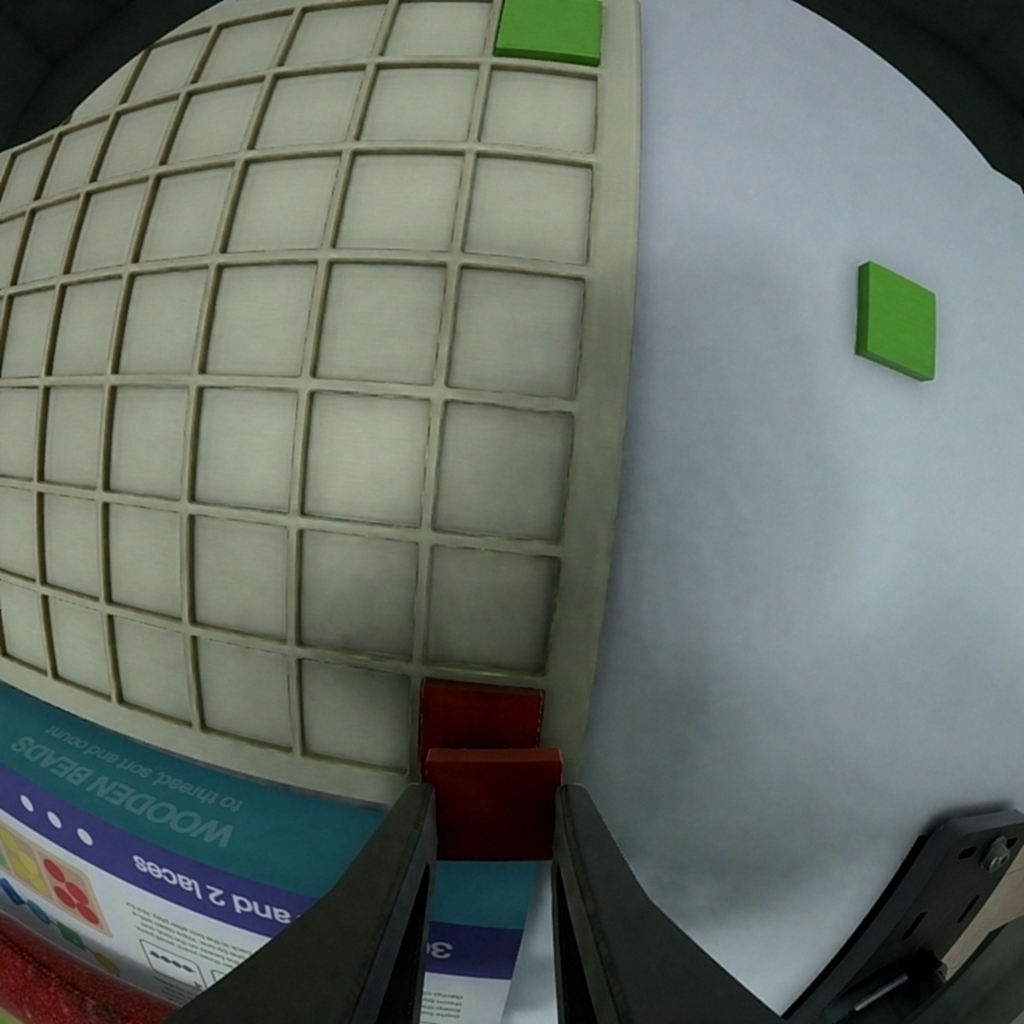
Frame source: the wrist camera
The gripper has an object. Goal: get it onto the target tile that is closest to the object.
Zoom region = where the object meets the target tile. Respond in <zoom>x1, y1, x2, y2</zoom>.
<zoom>340, 640, 610, 910</zoom>
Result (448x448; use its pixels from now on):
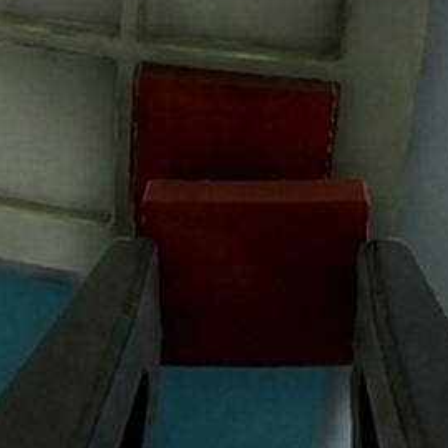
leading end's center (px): [257, 266]
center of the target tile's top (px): [230, 171]
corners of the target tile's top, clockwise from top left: [135, 76], [337, 92], [318, 253], [132, 239]
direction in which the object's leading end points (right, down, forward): [-0.02, -0.06, 1.00]
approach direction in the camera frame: [-0.01, -0.09, 1.00]
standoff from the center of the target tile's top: 11.8 mm
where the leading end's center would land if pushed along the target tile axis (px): [259, 215]
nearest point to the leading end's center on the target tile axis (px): [225, 220]
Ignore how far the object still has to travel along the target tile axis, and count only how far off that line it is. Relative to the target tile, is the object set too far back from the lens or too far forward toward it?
Too far back from the lens, 6.7 mm.
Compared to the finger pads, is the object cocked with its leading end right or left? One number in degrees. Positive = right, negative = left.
0
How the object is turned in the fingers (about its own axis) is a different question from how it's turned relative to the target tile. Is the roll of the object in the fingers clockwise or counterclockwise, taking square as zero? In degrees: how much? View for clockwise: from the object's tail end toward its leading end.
2 degrees counterclockwise
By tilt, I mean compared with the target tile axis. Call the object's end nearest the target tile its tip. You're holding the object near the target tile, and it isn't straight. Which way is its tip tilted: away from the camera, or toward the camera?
away
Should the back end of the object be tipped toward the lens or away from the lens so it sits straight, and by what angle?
Away from the lens, 2°
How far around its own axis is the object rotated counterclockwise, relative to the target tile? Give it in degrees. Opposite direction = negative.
+5
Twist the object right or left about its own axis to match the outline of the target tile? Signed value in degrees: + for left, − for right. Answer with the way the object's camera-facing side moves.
-5
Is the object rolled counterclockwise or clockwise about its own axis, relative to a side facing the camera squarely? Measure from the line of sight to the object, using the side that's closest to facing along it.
counterclockwise
